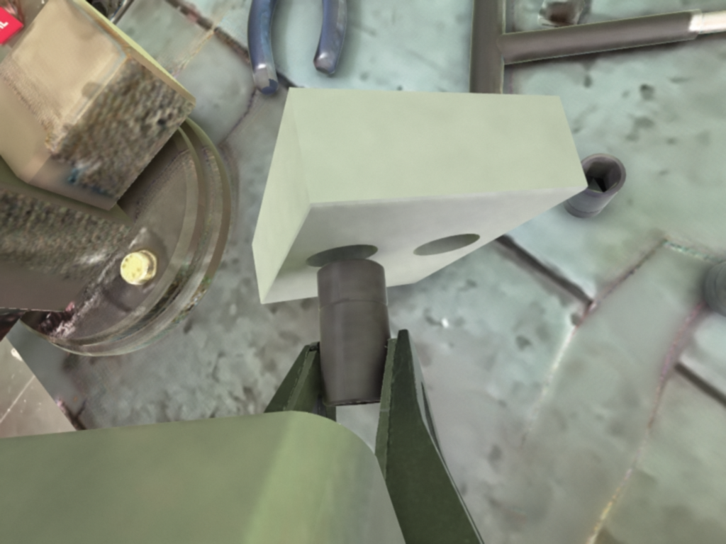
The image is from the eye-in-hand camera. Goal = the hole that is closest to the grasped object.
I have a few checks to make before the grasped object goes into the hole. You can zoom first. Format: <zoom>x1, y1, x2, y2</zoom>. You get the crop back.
<zoom>220, 210, 460, 450</zoom>
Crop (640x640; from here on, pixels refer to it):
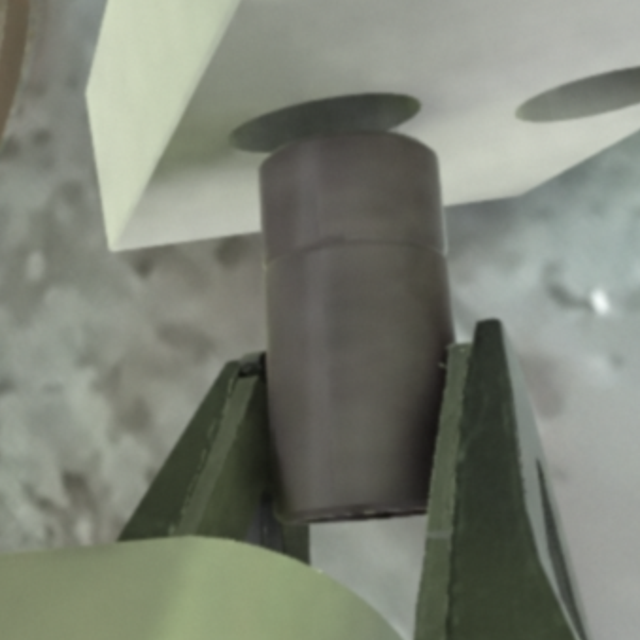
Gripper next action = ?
Swing the grasped object's back end 7° to the right and 8° away from the viewer, pivoting on its leading end. Shift the grasped object 2.0 mm to the left and 2.4 mm toward the viewer. Then push it straight in.
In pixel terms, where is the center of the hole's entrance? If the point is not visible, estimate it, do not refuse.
(325, 124)
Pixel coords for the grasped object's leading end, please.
(348, 159)
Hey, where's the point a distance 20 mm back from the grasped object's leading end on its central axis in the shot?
(359, 318)
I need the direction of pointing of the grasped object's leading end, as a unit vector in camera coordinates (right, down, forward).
[-0.08, -0.94, 0.33]
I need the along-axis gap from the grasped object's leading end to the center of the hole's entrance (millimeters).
4.3
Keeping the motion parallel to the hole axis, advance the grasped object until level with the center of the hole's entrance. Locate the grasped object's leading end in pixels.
(341, 126)
